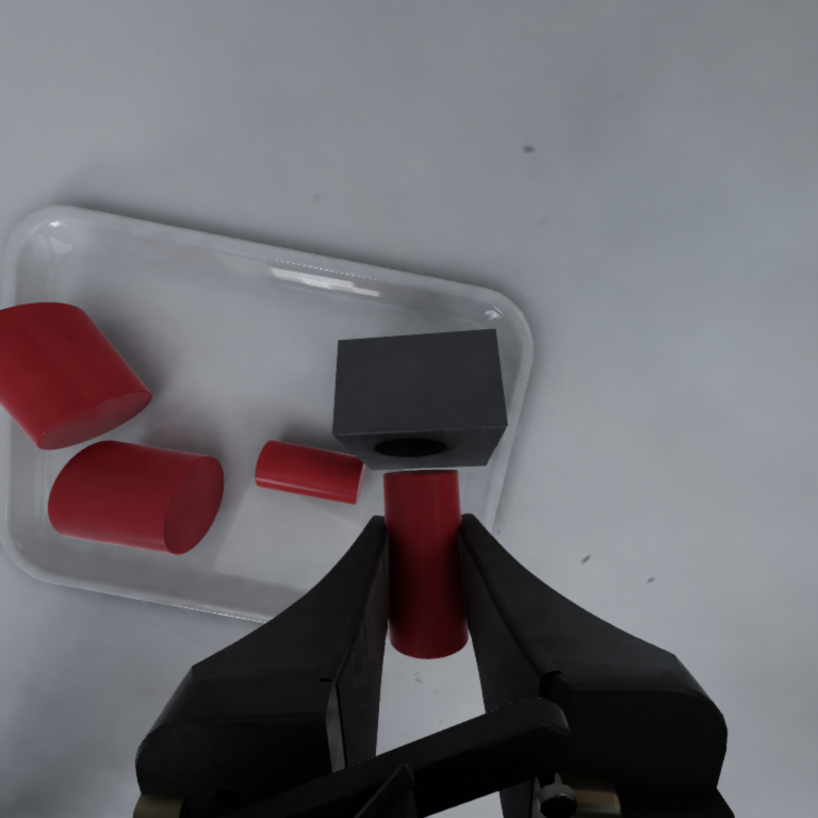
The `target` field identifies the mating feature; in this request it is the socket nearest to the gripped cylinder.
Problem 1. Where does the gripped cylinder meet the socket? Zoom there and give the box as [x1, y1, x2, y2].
[180, 380, 590, 790]
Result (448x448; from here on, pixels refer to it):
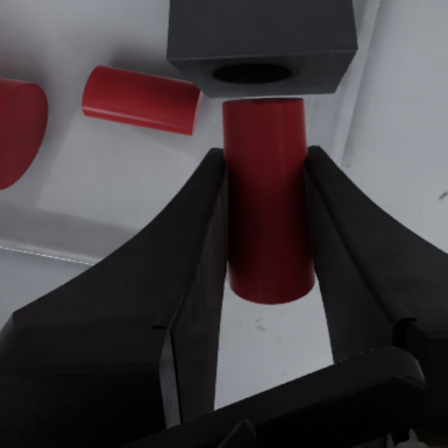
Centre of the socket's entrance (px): (252, 74)
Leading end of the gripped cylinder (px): (262, 100)
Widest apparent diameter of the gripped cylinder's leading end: 82 px
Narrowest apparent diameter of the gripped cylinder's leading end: 5 px
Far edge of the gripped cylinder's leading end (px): (262, 97)
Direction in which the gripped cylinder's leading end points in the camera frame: [-0.05, -0.99, 0.12]
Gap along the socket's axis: 8.4 mm
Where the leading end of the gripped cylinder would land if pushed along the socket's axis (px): (261, 72)

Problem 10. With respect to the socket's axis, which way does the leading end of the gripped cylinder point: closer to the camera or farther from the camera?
Closer

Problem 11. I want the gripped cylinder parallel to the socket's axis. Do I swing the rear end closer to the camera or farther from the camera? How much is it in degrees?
Closer, 14°

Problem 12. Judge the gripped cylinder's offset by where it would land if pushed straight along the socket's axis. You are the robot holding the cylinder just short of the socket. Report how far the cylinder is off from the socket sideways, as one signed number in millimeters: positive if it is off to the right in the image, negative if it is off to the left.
+3.0 mm

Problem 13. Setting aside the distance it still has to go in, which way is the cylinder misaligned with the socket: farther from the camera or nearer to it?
Nearer

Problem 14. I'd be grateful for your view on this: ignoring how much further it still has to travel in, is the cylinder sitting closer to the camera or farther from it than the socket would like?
closer

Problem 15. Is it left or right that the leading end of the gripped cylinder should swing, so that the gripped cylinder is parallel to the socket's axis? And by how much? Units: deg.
Right, 1°
